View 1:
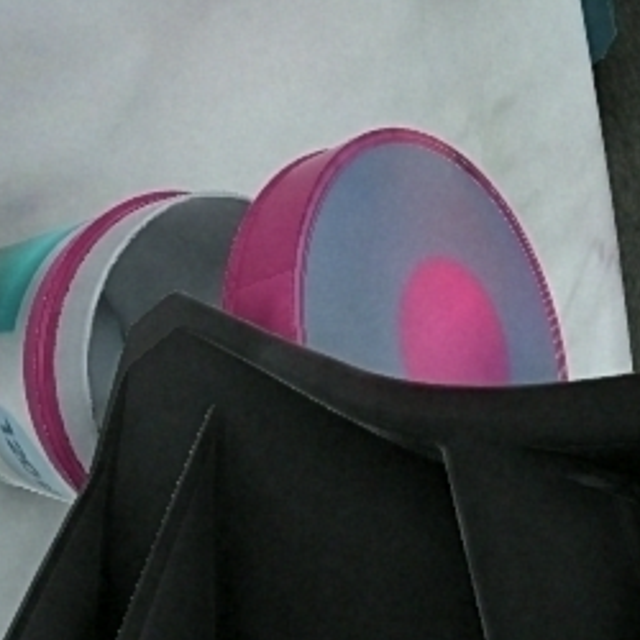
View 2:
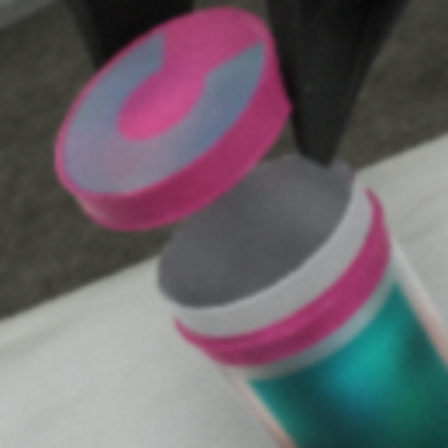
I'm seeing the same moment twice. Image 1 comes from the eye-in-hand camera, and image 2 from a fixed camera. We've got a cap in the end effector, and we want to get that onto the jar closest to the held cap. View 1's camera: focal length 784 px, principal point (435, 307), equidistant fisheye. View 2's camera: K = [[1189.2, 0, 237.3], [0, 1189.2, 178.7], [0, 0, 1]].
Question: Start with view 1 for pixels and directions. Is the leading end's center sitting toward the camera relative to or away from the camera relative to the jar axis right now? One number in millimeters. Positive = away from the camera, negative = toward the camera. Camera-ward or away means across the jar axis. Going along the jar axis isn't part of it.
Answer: 0.7

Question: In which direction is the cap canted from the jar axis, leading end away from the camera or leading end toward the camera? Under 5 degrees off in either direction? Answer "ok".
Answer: ok

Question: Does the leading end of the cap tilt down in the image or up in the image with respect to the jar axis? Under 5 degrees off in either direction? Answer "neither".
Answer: down

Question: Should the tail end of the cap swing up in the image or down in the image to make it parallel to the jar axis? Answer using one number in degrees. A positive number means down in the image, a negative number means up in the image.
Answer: 10
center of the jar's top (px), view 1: (235, 364)
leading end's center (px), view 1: (397, 363)
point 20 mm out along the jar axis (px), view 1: (308, 364)
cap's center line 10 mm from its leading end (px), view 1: (447, 351)
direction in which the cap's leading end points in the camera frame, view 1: [-0.80, 0.22, 0.56]
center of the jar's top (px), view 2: (253, 227)
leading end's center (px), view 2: (184, 129)
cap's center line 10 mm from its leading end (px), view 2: (165, 105)
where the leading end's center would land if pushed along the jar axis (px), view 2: (251, 228)
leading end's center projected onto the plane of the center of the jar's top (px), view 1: (237, 364)

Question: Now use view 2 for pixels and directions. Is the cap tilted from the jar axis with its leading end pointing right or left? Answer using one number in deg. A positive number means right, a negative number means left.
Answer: 4

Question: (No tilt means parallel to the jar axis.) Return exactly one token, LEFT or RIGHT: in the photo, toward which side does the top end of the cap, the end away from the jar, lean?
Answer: LEFT

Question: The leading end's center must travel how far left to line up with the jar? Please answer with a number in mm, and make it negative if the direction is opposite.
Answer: -0.6
